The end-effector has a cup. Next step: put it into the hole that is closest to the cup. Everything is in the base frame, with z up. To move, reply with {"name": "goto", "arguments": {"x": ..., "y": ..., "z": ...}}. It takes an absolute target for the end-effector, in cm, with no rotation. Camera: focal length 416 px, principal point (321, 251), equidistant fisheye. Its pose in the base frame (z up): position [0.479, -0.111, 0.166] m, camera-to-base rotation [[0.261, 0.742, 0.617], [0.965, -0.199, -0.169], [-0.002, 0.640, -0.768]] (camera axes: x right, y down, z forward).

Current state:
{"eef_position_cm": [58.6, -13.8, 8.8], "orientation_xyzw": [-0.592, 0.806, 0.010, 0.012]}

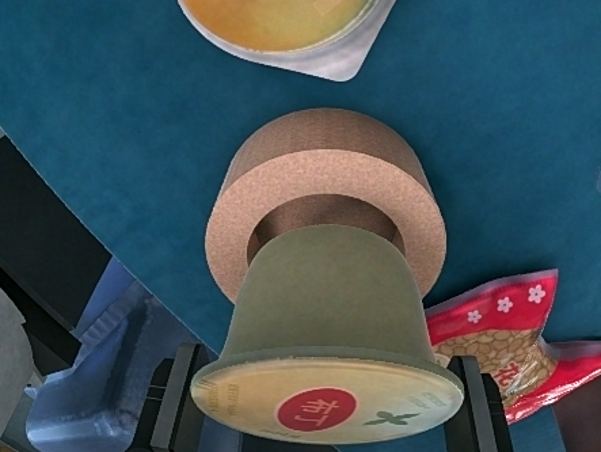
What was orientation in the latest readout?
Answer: [-0.592, 0.806, 0.010, 0.012]
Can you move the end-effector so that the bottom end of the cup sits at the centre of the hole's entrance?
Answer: {"name": "goto", "arguments": {"x": 59.6, "y": -14.2, "z": 6.9}}
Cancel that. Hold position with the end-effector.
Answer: {"name": "goto", "arguments": {"x": 58.6, "y": -13.8, "z": 8.8}}
